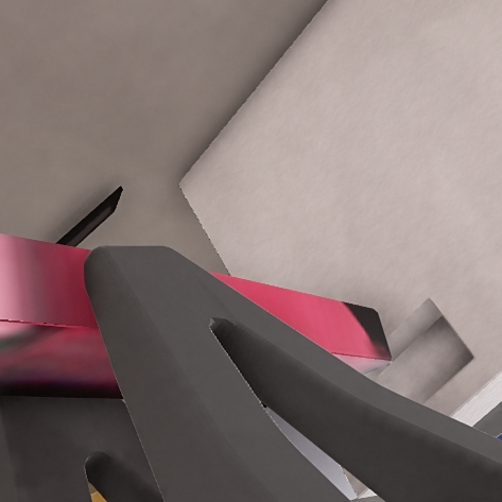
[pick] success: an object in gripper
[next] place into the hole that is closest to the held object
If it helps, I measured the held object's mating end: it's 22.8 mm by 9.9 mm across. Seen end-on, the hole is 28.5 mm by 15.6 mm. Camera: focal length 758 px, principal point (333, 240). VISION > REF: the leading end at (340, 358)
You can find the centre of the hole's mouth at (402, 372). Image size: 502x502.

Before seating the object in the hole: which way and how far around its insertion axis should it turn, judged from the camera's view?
counterclockwise 18°

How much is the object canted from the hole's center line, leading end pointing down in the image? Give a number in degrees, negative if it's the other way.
0

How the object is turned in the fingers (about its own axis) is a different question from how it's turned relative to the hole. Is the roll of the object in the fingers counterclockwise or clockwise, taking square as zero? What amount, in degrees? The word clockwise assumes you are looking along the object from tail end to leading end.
19° clockwise

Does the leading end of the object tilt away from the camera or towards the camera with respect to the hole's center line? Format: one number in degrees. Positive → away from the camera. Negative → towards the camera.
0

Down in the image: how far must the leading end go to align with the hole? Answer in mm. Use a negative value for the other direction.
1.7

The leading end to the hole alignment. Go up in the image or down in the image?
Down

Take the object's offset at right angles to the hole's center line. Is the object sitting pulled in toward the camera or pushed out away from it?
Pushed out away from the camera, 2.6 mm.

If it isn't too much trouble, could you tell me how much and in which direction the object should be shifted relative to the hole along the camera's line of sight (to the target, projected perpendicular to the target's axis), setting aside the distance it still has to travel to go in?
2.6 mm toward the camera
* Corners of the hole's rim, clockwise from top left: (337, 385), (429, 296), (475, 357), (375, 447)
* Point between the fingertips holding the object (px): (75, 316)
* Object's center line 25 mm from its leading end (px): (250, 349)
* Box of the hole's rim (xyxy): [337, 296, 475, 447]
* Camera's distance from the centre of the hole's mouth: 15.6 cm
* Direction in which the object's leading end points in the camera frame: [0.58, 0.18, 0.79]
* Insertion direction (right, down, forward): [0.59, 0.18, 0.79]
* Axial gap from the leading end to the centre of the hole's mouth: 18.1 mm
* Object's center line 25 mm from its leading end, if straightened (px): (249, 349)
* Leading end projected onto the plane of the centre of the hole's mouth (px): (391, 362)
